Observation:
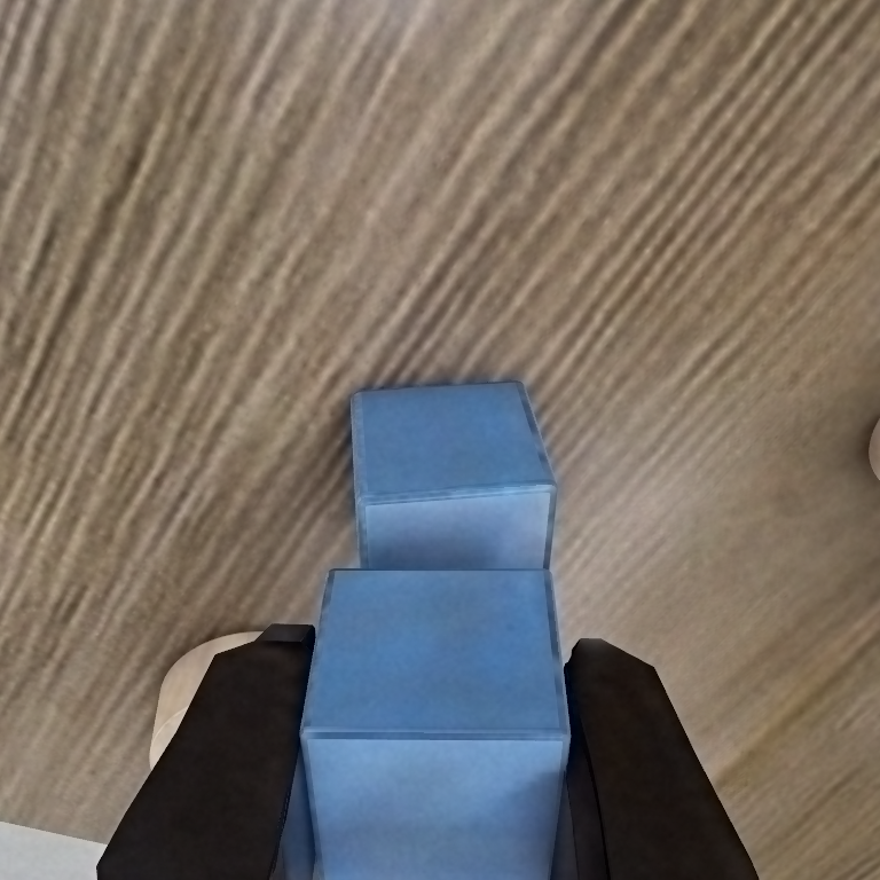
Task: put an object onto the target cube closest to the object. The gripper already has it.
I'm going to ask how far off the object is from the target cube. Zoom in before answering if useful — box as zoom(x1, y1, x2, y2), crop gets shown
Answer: zoom(240, 390, 710, 860)
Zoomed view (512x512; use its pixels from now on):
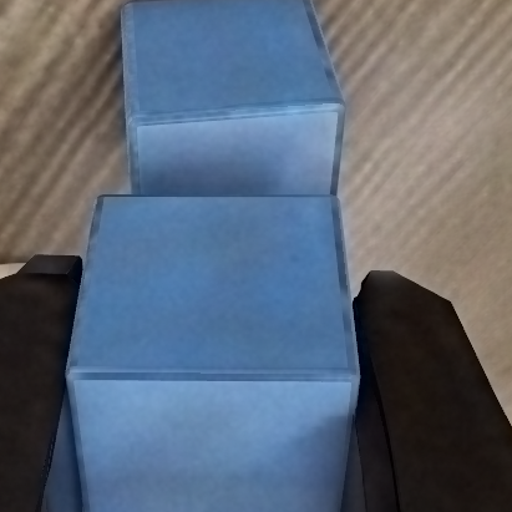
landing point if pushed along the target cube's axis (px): (208, 209)
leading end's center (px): (217, 278)
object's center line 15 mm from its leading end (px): (215, 374)
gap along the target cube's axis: 0.0127 m
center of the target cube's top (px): (236, 198)
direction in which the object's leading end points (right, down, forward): [0.02, -0.57, 0.82]
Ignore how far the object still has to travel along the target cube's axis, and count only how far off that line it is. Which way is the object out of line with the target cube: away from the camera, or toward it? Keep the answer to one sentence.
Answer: It is out of line away from the camera.
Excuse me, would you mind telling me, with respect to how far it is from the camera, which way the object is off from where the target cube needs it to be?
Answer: Too far from the camera
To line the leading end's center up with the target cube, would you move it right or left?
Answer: right
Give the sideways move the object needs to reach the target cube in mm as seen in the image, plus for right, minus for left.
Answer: +4.1 mm
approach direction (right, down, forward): [-0.10, -0.57, 0.81]
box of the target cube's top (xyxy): [124, 103, 349, 283]
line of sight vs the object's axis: 47°
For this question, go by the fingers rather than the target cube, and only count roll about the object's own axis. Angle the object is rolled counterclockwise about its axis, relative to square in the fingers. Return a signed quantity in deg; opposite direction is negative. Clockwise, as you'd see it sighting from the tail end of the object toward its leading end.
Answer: 1
